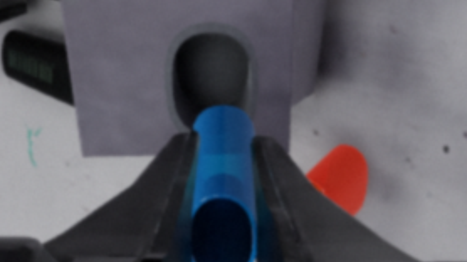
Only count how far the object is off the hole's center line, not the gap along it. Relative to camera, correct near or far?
Near
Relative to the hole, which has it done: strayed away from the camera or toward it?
away
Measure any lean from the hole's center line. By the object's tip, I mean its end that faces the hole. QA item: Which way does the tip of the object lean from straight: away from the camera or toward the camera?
The tip leans 2° toward the camera.
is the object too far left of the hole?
no
